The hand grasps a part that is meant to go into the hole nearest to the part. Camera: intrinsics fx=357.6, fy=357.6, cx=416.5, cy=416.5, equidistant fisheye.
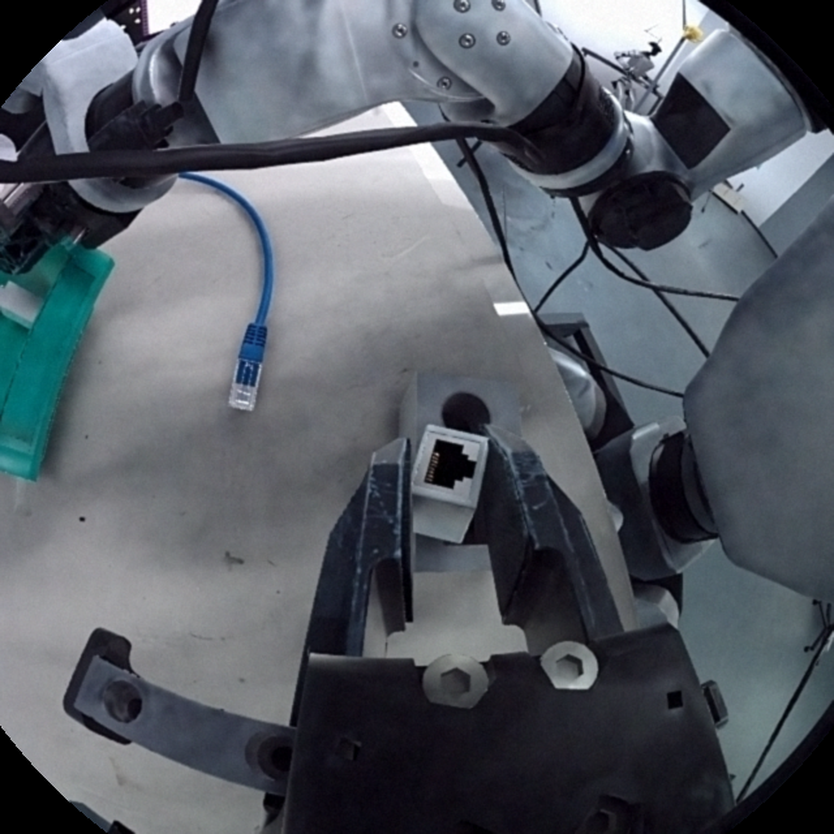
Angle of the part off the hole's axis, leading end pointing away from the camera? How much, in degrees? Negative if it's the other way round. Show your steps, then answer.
Leading end at (442, 510)
30 mm back along its center line: (448, 472)
If it were straight, that would be at (476, 498)
The difference has a component of 17.1 px nearer to the camera
At about 3.77 px/mm, that's 17.1 / 3.77 = 4.5 mm
Its back end leans asin(4.5 / 30) = 9° that way, so its leading end points further from the camera
Answer: 9
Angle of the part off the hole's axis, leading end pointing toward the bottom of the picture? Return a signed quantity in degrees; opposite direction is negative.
16
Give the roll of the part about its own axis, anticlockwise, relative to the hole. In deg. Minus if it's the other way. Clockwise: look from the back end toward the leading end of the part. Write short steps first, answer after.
Across its leading end, its midline runs from (417, 504) to (467, 516)
Matched to the hole, that would run from (416, 510) to (467, 509)
So it's rolled about 16° clockwise
Answer: -16
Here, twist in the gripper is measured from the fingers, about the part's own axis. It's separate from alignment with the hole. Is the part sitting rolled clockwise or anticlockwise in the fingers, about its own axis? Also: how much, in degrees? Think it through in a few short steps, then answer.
Across its leading end, its midline runs from (417, 504) to (467, 516)
Square in the fingers, that would run from (416, 510) to (467, 509)
So it's rolled about 16° clockwise
Answer: Clockwise, 16 deg
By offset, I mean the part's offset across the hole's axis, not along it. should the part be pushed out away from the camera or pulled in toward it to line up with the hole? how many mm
pushed out away from the camera, 10.9 mm
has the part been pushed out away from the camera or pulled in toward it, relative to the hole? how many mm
pulled in toward the camera, 10.9 mm
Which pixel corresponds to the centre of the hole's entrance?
(469, 513)
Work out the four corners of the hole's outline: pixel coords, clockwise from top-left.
(443, 481), (493, 483), (495, 544), (443, 545)
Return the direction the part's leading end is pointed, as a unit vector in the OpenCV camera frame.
[0.01, 0.55, 0.84]
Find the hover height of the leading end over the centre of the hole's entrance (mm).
5.7 mm
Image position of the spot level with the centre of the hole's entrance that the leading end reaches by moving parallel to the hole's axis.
(437, 511)
